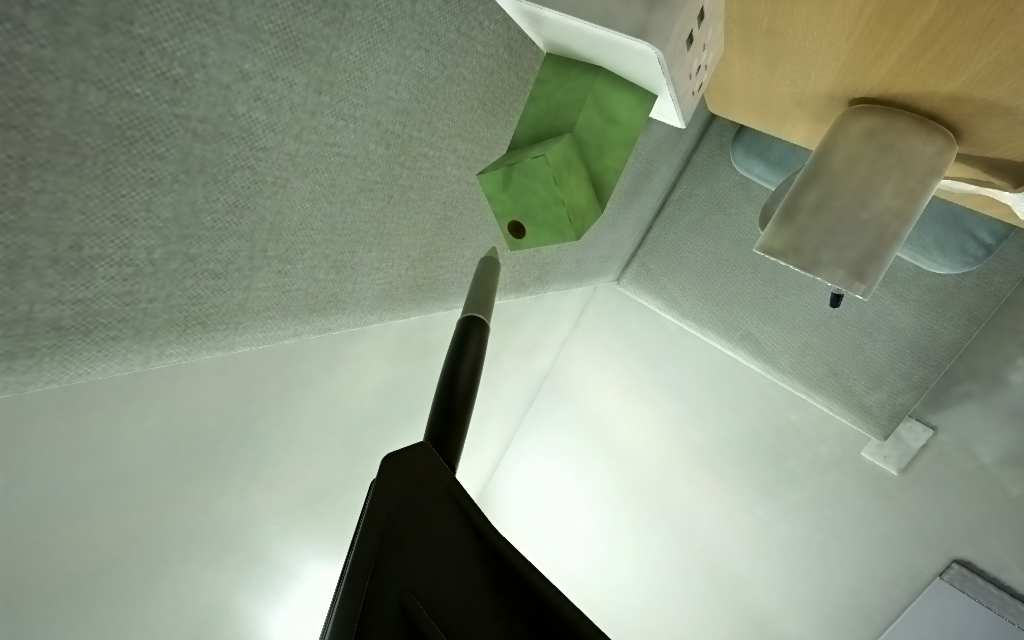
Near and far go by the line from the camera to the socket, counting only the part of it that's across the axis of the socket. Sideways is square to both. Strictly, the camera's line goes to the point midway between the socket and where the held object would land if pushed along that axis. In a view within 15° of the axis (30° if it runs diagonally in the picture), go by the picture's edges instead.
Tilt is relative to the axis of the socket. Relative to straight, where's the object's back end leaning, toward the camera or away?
It's leaning toward the camera.
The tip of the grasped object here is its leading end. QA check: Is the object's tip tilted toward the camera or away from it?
The tip is tilted 24° away from the camera.
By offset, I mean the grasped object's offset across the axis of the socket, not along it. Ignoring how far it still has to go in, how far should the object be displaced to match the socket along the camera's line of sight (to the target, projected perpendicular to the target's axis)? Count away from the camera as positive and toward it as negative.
-3 mm
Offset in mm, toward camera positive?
-3 mm
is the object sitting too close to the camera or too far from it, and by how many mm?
too far from the camera, 3 mm
